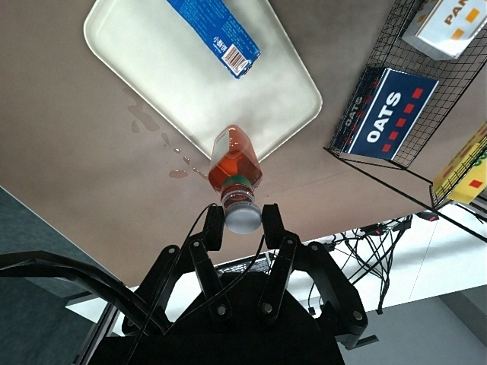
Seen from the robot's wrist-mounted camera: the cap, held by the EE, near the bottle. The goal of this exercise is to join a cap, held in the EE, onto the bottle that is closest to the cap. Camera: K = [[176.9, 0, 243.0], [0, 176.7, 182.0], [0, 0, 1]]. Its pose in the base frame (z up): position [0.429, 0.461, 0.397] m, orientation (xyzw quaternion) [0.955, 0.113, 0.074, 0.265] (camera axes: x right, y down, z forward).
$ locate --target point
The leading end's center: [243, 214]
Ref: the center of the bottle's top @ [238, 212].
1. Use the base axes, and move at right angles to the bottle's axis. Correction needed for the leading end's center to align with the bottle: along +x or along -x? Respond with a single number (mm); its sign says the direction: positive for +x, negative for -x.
-3.9
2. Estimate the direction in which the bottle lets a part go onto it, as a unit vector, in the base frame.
[0.00, 0.00, -1.00]
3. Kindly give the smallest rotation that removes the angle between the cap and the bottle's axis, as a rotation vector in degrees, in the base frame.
[-5, 3, 0]
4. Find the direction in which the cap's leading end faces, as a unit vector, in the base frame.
[0.05, 0.08, -1.00]
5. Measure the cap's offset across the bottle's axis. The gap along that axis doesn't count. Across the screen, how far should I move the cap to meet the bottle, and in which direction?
4.7 mm to the left
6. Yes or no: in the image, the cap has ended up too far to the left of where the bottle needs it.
No
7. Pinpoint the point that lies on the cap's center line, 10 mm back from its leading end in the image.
[243, 221]
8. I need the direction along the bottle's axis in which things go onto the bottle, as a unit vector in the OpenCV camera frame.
[-0.08, -0.52, 0.85]
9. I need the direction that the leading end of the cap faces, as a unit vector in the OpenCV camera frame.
[-0.01, -0.58, 0.81]
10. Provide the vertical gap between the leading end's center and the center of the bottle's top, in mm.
6.0 mm
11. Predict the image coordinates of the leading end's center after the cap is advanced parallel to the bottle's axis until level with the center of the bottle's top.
[242, 211]
